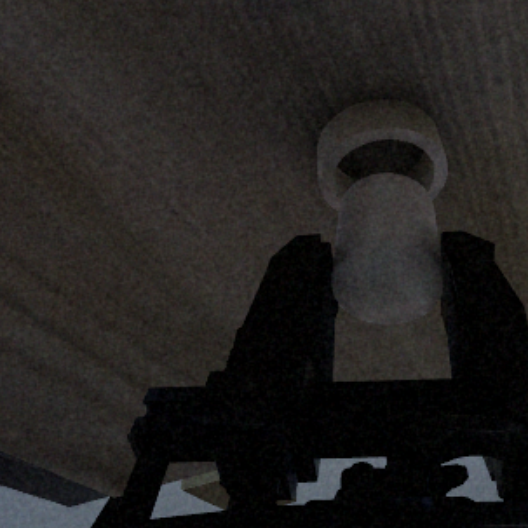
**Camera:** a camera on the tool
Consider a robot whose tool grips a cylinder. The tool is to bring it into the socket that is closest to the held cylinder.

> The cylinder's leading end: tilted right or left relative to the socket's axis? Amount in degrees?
5.1 degrees right
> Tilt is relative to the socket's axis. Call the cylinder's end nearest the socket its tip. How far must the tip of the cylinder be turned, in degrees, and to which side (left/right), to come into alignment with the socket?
5.1 degrees, left
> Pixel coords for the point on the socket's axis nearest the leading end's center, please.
(388, 202)
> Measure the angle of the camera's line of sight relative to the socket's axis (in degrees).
46.0
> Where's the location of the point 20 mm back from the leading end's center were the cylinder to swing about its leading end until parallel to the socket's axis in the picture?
(395, 268)
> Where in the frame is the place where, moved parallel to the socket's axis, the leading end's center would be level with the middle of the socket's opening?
(382, 189)
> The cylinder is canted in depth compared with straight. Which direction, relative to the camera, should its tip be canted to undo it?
Toward the camera
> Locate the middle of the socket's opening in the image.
(384, 179)
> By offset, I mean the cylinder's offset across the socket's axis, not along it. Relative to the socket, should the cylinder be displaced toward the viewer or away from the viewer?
Toward the viewer
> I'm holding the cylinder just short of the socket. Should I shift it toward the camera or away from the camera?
I should shift it toward the camera.
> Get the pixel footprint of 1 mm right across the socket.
3.2
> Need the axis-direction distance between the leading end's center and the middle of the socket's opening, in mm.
10
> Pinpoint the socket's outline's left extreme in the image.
(333, 187)
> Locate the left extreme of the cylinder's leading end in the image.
(339, 217)
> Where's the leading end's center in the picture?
(386, 212)
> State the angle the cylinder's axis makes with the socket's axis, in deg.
13.6
